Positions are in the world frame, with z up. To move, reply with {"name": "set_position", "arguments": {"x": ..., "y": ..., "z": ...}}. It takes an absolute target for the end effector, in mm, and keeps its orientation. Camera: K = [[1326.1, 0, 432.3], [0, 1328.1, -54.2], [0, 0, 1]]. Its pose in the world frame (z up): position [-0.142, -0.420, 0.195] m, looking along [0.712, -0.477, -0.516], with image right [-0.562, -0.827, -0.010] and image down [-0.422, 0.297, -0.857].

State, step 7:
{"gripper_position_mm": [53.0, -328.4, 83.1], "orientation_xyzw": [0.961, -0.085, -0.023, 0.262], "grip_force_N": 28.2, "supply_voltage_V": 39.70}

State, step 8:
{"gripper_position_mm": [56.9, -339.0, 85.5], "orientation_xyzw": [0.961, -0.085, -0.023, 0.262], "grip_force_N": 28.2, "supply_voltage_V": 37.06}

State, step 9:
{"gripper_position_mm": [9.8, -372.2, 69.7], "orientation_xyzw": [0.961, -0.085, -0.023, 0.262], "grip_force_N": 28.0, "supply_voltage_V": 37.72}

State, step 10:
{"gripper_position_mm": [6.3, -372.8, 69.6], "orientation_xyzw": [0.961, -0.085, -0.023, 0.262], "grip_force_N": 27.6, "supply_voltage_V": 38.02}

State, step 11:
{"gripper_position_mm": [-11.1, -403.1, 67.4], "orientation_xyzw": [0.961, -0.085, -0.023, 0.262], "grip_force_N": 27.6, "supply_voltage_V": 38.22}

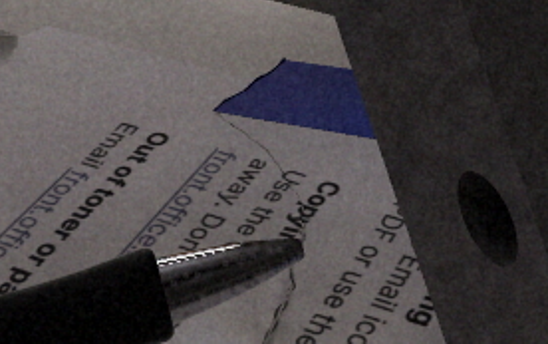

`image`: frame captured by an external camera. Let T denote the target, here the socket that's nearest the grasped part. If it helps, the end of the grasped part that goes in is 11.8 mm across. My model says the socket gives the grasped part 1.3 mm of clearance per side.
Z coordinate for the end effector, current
67.4
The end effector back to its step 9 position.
{"name": "set_position", "arguments": {"x": 9.8, "y": -372.2, "z": 69.7}}
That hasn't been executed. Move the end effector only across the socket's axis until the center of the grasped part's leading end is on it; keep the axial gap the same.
{"name": "set_position", "arguments": {"x": -12.9, "y": -403.1, "z": 58.9}}
